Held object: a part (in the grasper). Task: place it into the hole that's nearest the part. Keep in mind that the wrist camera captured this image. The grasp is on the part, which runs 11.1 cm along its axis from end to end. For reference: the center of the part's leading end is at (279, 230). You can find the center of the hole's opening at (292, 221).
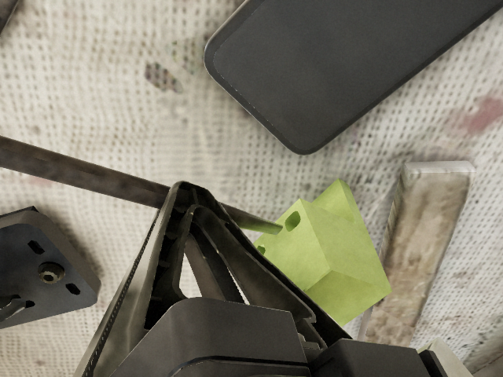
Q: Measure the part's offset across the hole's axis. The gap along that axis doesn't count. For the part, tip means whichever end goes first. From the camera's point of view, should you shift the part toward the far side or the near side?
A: The near side
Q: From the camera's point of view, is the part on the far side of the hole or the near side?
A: The far side
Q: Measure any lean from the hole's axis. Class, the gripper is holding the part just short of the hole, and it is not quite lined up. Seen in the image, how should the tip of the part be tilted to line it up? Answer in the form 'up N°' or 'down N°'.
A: down 4°
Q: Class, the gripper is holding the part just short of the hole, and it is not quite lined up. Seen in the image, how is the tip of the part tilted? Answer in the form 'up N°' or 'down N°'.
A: up 4°
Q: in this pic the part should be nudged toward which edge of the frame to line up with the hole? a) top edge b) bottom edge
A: a
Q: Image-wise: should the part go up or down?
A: Up
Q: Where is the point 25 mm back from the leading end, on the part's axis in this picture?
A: (229, 216)
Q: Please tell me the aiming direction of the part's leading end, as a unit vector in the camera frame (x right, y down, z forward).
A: [0.79, 0.27, 0.55]
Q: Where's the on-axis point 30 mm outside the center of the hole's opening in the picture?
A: (235, 197)
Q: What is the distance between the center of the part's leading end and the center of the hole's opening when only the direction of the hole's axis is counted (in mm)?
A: 2.5
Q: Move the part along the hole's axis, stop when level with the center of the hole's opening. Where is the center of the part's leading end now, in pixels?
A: (283, 232)
